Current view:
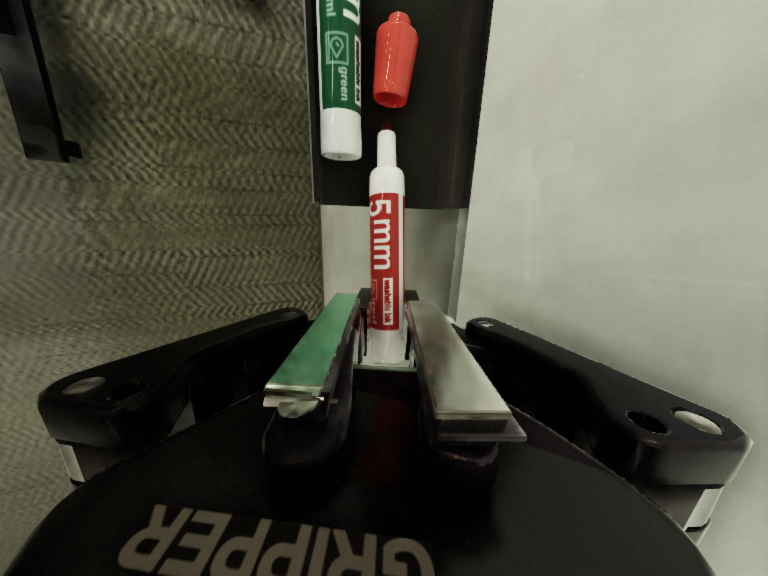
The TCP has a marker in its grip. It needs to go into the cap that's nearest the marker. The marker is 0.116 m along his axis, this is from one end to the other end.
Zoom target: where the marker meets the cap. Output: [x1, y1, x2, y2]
[320, 50, 470, 200]
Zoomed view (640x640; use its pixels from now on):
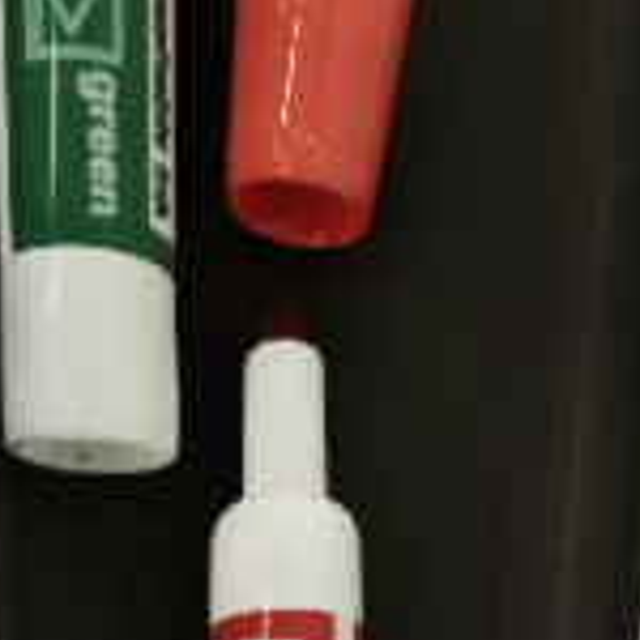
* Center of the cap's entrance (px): (297, 215)
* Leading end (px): (283, 311)
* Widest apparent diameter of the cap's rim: 127 px
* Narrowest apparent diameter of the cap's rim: 60 px
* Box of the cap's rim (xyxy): [234, 181, 360, 245]
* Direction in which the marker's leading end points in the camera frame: [-0.01, -1.00, -0.09]
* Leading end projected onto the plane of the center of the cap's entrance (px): (292, 235)
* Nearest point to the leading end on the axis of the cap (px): (287, 294)
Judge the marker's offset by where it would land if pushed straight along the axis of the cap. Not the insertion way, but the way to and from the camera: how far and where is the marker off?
4.9 mm too far from the camera
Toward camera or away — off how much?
4.9 mm away from the camera.
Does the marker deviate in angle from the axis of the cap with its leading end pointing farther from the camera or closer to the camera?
Farther
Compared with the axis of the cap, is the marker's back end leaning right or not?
Yes
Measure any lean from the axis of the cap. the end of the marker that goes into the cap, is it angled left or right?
left
